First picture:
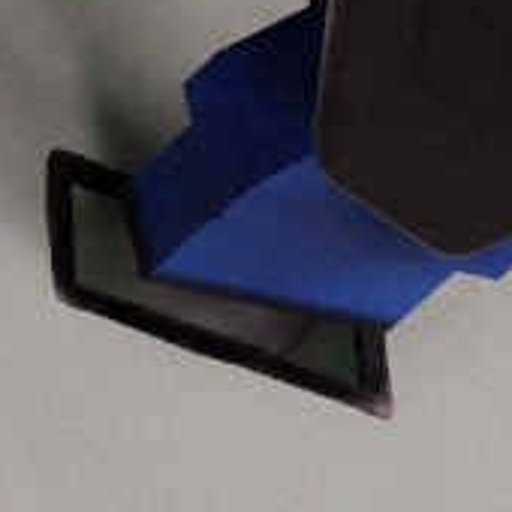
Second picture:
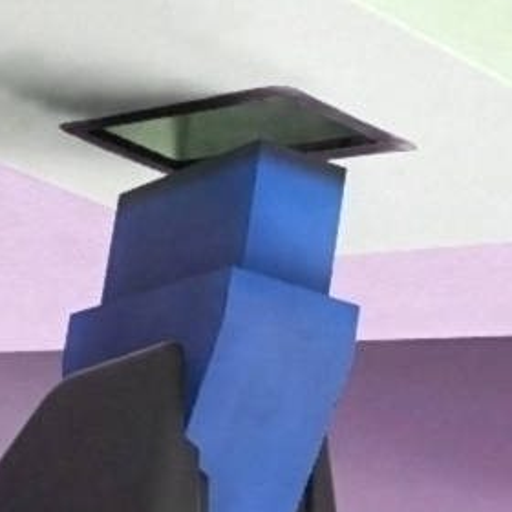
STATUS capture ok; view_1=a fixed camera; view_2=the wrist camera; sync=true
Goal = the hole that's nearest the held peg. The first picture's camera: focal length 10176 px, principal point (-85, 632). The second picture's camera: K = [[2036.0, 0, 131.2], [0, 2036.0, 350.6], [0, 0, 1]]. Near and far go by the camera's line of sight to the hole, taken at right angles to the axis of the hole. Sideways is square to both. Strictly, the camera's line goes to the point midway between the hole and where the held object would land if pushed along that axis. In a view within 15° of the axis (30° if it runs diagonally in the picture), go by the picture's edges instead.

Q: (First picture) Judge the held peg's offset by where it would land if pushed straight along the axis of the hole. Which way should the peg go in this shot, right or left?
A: It should go left.
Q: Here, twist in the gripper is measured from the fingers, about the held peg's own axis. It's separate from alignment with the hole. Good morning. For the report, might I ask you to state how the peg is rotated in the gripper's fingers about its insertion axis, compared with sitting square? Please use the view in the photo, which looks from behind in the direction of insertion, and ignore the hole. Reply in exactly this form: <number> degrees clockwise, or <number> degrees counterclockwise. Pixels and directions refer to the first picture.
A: 14 degrees counterclockwise
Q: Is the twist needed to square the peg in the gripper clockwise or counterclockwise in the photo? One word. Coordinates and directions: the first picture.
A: clockwise
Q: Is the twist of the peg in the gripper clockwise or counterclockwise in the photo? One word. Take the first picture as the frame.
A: counterclockwise
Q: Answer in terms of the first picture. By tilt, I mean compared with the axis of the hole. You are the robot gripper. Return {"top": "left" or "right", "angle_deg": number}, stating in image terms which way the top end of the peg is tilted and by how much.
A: {"top": "right", "angle_deg": 3}
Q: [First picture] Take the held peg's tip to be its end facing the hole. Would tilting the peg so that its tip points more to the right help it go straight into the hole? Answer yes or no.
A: yes
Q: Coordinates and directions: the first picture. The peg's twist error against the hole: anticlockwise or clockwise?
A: The twist error is anticlockwise.
